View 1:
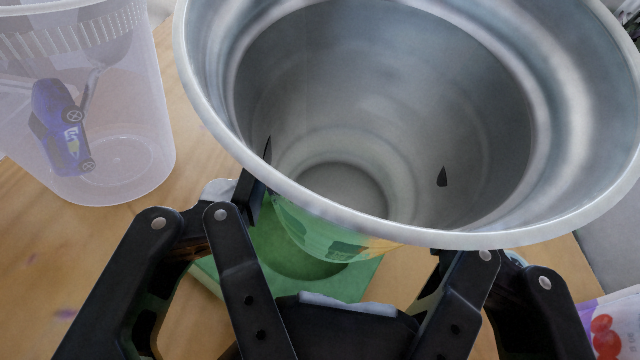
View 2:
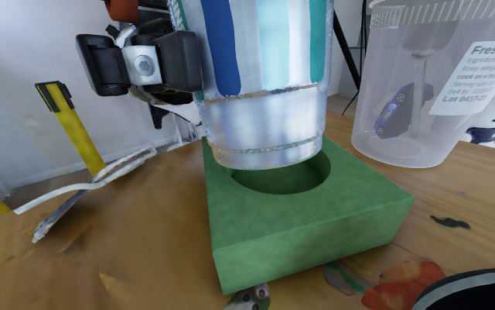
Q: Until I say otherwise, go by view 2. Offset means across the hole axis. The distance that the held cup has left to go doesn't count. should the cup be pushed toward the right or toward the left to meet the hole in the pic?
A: toward the right

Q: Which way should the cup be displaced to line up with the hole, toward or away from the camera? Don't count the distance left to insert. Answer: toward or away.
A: away

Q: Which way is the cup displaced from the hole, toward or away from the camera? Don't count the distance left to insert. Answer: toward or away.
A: toward

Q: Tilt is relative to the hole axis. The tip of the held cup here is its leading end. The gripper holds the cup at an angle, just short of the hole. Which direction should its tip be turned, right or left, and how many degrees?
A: Left, 7 degrees

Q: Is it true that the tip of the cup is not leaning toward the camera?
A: No

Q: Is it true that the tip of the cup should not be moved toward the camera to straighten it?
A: Yes
